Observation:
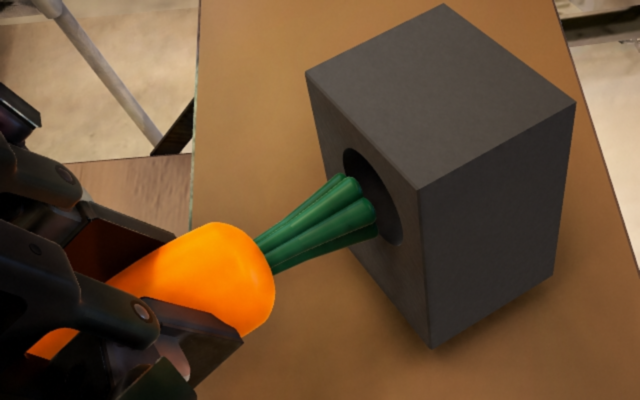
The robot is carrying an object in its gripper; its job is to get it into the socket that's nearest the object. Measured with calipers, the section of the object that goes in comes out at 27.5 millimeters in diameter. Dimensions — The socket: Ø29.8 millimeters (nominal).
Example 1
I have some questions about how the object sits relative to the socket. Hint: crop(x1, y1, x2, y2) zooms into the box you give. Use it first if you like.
crop(150, 20, 530, 400)
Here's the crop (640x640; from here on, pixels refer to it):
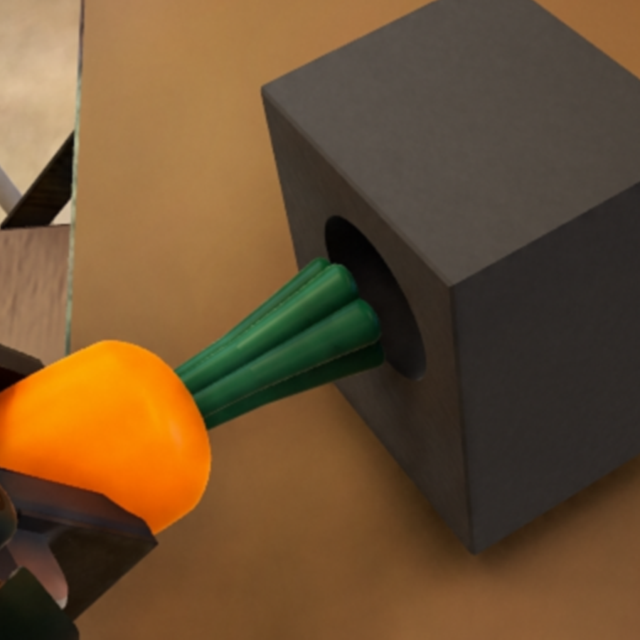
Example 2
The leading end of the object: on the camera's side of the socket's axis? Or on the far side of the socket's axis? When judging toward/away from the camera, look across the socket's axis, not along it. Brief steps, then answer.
Leading end at (357, 306), socket at (373, 298)
Gap along the axis ≈ 2.3 mm
Pushed straight in, it lands at (370, 299)
Its miss has a component of 3.5 px away from the camera
Scale that way ≈ 1.8 px/mm
Offset = 3.5 / 1.8 = 1.9 mm
So: Far side
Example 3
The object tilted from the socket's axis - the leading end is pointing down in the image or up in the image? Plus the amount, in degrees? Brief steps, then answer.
Leading end at (357, 306)
50 mm back along its center line: (83, 461)
If it were straight, that would be at (81, 458)
The difference has a component of 3.7 px down in the image
At about 6.58 px/mm, that's 3.7 / 6.58 = 0.6 mm
Its rear end leans asin(0.6 / 50) = 1° that way, so its leading end points up in the image
So: Up, 1 deg
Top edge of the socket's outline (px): (328, 217)
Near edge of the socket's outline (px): (399, 284)
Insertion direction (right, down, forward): [0.86, -0.46, 0.23]
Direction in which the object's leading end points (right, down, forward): [0.85, -0.47, 0.24]
